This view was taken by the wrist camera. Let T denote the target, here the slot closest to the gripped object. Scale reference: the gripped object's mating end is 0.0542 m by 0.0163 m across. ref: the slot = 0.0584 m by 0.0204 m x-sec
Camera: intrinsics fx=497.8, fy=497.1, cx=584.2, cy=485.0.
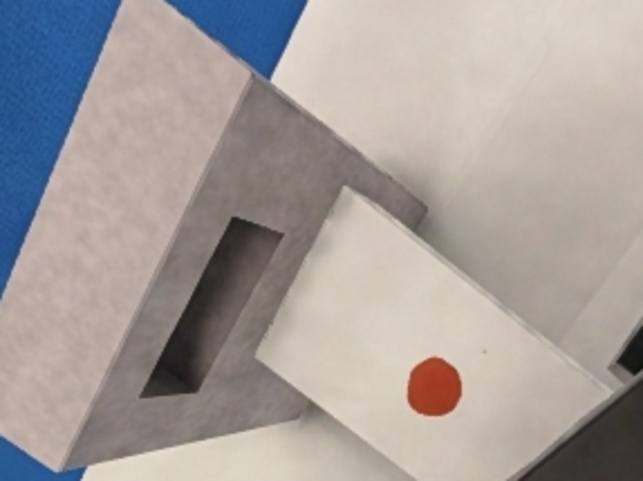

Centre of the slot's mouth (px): (212, 314)
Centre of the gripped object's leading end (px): (315, 279)
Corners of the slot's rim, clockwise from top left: (232, 215), (284, 233), (197, 392), (137, 398)
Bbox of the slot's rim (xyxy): [137, 215, 284, 398]
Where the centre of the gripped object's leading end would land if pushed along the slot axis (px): (270, 243)
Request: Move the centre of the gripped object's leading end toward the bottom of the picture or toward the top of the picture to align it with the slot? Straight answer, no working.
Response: Down
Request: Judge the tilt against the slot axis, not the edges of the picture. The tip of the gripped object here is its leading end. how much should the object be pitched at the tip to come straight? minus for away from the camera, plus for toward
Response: +3.6°
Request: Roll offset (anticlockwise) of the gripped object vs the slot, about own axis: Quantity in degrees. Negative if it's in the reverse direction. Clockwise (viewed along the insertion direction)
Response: 1.0
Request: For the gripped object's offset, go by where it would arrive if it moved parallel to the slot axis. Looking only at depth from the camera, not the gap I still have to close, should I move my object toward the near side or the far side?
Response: Toward the far side.
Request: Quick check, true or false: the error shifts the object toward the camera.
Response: True
